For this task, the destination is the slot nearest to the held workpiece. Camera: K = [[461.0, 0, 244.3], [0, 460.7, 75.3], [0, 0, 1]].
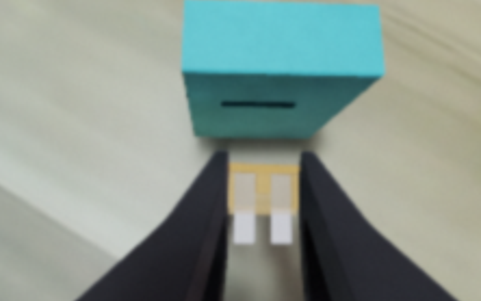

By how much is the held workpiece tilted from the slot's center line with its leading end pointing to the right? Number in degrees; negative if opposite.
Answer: 1
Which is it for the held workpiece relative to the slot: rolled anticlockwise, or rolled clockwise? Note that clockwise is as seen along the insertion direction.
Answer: clockwise
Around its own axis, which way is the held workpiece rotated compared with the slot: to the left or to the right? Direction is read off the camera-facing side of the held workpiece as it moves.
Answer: right
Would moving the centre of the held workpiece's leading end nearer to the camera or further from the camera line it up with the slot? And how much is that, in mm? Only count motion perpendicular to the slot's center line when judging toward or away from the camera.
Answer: Hard to tell from this view: probably between 1.0 mm nearer and 9.0 mm further. I'd look again from closer, or from another side.
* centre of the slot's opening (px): (258, 104)
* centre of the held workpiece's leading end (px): (263, 165)
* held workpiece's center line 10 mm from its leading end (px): (262, 207)
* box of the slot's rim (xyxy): [220, 101, 298, 107]
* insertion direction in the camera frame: [0.00, -0.95, 0.30]
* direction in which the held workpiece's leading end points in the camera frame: [0.01, -0.96, 0.29]
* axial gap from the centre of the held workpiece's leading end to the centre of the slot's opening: 15.3 mm
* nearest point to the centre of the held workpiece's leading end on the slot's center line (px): (259, 165)
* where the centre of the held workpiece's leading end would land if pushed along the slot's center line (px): (262, 104)
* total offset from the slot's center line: 1.0 mm
